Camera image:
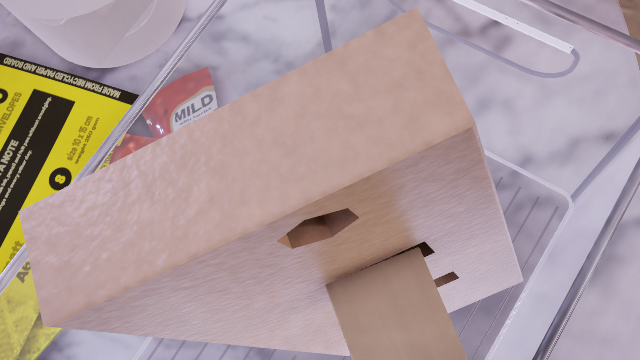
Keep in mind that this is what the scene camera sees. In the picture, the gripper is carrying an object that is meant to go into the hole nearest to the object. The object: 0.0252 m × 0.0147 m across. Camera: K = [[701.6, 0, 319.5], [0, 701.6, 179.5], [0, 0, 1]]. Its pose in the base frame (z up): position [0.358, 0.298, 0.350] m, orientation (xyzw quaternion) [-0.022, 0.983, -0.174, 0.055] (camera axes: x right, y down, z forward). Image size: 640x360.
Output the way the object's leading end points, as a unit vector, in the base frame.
[0.40, -0.92, 0.00]
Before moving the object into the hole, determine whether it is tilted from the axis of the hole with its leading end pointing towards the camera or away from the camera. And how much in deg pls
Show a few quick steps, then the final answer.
If it were straight, the object would be seen about 78° from end-on
It's seen about 77° from end-on
Its rear end leans 78 - 77 = 1° towards the camera, so its leading end points away from the camera
Answer: away, 1 degree
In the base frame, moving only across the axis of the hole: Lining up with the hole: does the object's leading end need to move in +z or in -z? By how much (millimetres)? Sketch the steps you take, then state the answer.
Move right ≈ 2.0 mm, along [-0.91, -0.40, 0.06]
Move away from the camera ≈ 4.5 mm, along [-0.06, -0.03, -1.00]
z: 2.0 × 0.06 + 4.5 × -1.0 = -4.4 mm
Answer: -z, 4.4 mm
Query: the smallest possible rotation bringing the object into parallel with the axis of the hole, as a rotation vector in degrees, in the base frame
[0, 0, 0]
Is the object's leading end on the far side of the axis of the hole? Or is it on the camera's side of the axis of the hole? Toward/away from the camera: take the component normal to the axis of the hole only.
camera's side
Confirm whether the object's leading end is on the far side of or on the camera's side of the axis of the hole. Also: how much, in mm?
camera's side, 4.5 mm
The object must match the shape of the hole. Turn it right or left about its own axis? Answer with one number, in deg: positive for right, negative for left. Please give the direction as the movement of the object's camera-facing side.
-8
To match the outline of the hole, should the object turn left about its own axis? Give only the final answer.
yes
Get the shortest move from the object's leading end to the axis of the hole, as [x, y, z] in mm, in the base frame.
[-2.1, -0.9, -4.3]
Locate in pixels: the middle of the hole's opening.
[381, 268]
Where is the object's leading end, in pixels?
[374, 271]
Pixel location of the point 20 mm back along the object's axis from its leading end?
[404, 345]
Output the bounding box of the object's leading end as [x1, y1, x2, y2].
[324, 246, 421, 294]
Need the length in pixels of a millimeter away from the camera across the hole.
0.8
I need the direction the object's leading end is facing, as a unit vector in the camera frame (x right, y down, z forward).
[-0.34, -0.87, 0.36]
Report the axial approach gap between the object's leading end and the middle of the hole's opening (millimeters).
0.9 mm
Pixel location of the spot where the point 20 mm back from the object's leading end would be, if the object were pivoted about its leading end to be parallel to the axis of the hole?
[404, 345]
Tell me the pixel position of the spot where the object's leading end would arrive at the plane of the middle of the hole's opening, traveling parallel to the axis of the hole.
[373, 268]
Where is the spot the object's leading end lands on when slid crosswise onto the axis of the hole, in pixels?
[382, 271]
